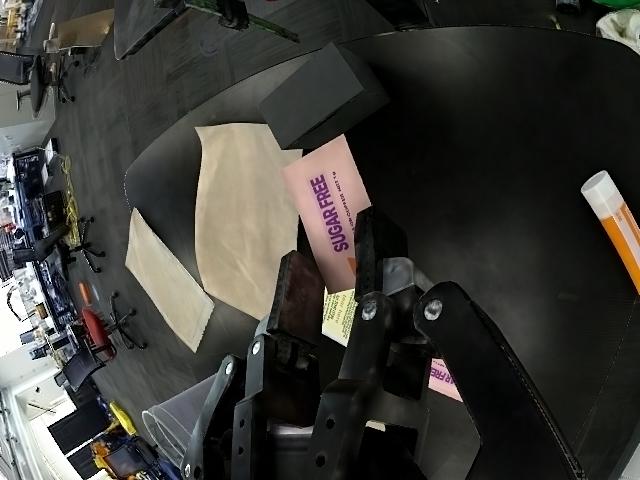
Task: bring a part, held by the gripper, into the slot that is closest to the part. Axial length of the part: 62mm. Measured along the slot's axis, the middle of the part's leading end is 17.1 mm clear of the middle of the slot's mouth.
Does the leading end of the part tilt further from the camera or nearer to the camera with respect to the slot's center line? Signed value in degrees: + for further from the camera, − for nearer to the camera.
2
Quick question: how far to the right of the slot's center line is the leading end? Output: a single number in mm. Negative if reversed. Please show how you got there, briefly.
Leading end at (310, 152), slot at (323, 122)
Gap along the axis ≈ 17.1 mm
Pushed straight in, it lands at (292, 119)
Its miss has a component of 26.1 px to the left
Scale that way ≈ 2.11 px/mm
Offset = 26.1 / 2.11 = 12.4 mm
=> -12.4
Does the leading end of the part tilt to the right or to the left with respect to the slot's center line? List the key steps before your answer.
Leading end at (310, 152)
50 mm back along its center line: (352, 263)
If it were straight, that would be at (366, 256)
The difference has a component of 15.4 px to the left
At about 2.4 px/mm, that's 15.4 / 2.4 = 6.4 mm
Its rear end leans asin(6.4 / 50) = 7° that way, so its leading end points to the right
=> right
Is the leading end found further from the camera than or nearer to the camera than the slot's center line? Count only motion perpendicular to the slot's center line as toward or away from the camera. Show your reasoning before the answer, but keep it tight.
Leading end at (310, 152), slot at (323, 122)
Gap along the axis ≈ 17.1 mm
Pushed straight in, it lands at (292, 119)
Its miss has a component of 17.5 px nearer to the camera
Scale that way ≈ 0.69 px/mm
Offset = 17.5 / 0.69 = 25.4 mm
=> nearer
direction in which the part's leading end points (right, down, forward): [-0.35, -0.94, 0.02]
